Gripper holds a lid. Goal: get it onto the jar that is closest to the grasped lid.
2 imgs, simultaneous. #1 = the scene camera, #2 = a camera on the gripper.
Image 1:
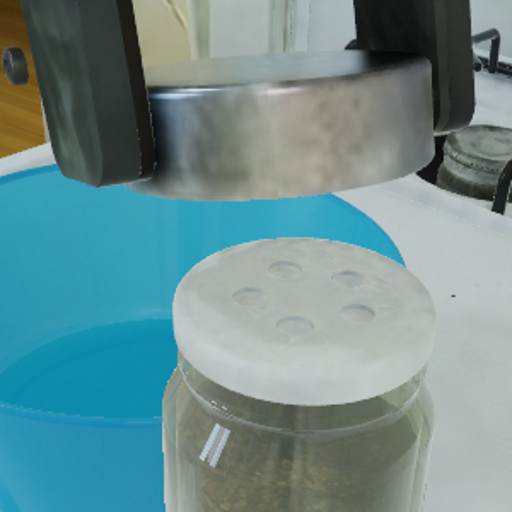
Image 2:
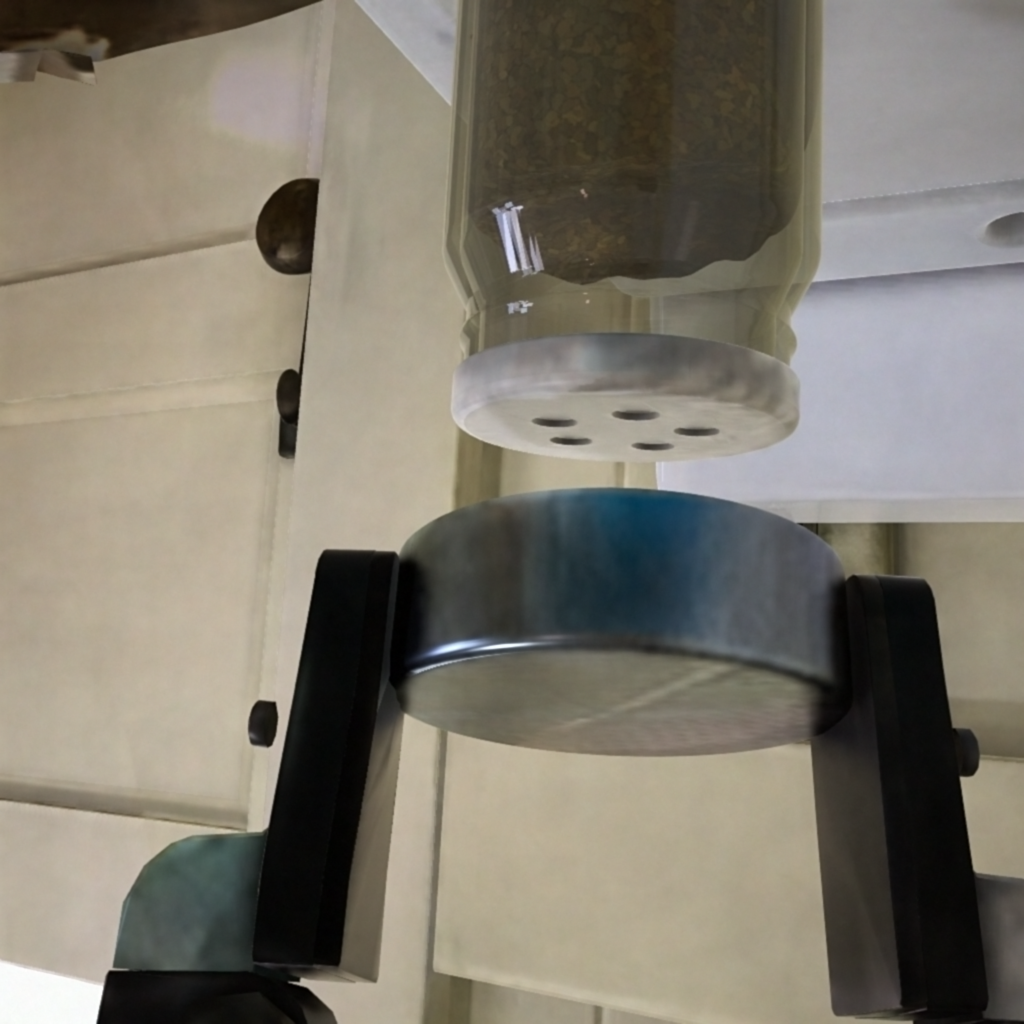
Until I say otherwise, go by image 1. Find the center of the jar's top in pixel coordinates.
(307, 296)
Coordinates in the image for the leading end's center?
(279, 166)
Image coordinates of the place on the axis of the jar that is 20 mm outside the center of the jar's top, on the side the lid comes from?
(315, 170)
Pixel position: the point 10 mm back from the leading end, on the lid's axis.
(272, 95)
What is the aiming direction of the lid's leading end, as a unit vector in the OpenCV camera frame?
[0.05, 0.94, 0.34]
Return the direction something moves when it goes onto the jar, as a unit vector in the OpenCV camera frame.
[-0.10, 0.84, 0.53]
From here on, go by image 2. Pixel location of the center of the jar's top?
(621, 431)
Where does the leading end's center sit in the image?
(616, 576)
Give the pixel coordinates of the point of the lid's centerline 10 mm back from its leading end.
(613, 672)
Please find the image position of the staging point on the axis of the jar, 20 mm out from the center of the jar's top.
(615, 610)
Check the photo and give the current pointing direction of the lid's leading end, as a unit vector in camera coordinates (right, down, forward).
[0.06, -0.92, 0.40]
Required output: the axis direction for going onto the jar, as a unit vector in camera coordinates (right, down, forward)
[0.05, -0.99, 0.14]
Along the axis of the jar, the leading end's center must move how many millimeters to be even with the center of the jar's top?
17.1 mm
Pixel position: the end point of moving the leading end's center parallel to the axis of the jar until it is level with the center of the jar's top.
(622, 413)
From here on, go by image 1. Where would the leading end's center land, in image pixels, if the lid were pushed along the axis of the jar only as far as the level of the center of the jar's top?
(275, 269)
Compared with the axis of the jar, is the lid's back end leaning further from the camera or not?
Yes
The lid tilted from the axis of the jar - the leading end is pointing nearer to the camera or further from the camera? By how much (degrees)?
Nearer, 13.2°
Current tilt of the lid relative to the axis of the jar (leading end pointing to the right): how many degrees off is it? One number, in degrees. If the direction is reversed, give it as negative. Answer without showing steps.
8.0
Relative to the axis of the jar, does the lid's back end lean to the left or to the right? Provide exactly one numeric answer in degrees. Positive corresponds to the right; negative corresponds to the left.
-8.0
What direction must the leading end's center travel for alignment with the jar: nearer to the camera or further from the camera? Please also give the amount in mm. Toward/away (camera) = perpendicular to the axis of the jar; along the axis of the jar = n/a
Nearer, 7.2 mm
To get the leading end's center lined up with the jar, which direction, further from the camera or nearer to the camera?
Nearer
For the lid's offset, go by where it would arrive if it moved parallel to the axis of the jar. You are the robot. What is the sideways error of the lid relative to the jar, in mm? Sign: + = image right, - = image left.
-5.0 mm
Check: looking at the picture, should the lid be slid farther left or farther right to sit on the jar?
Farther right
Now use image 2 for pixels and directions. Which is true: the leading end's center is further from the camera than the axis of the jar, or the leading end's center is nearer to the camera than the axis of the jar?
Nearer
